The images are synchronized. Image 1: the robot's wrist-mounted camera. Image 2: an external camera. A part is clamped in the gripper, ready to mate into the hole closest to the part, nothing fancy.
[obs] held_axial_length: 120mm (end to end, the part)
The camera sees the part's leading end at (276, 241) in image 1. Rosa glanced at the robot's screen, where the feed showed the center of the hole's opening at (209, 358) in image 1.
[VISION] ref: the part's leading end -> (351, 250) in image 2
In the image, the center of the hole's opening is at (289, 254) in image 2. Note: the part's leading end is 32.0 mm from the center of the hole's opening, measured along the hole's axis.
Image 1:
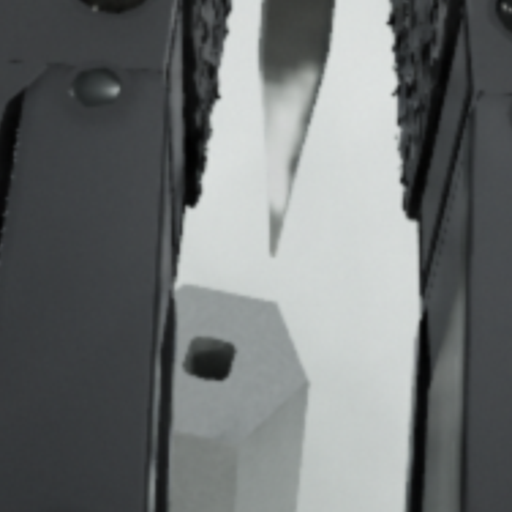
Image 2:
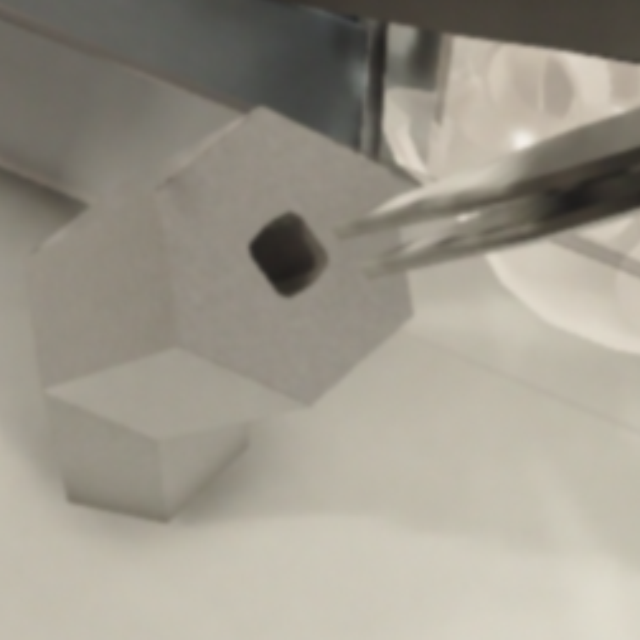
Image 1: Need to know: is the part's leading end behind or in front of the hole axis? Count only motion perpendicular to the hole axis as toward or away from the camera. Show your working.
Image 1: leading end at (276, 241), hole at (209, 358)
Image 2: leading end at (351, 250), hole at (289, 254)
Let g be the gap along the axis, d the offset away from image 1's camera, and s the offset to the right in image 1
s ≈ 9.8 mm
In image 1 it looks 17.1 mm out along the axis: 0.62 g + 0.78 d - 0.03 s = 17.1
In image 2 it looks 1.7 mm across the axis (down is positive): 0.88 d + 0.47 s = 1.7
Solving: g = 32.2 mm, d = -3.3 mm
Answer: In front

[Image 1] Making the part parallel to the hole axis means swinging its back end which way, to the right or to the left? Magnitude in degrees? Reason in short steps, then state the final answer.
Leading end at (276, 241)
30 mm back along its center line: (290, 86)
If it were straight, that would be at (287, 88)
The difference has a component of 3.0 px to the right
At about 7.13 px/mm, that's 3.0 / 7.13 = 0.4 mm
Its back end leans asin(0.4 / 30) = 1° that way, so its leading end points to the left
Answer: Left, 1 deg
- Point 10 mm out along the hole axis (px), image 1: (210, 318)
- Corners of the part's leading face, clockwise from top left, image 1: (276, 225), (284, 227), (276, 258), (268, 256)
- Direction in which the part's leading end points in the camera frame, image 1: [-0.06, 0.85, 0.53]
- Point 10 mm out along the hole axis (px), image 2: (329, 239)
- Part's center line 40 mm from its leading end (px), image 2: (588, 176)
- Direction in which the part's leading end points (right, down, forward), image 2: [-0.44, 0.13, 0.89]
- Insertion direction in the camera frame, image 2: [-0.44, 0.15, 0.89]
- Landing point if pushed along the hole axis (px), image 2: (218, 298)
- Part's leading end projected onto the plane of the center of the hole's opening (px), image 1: (266, 377)
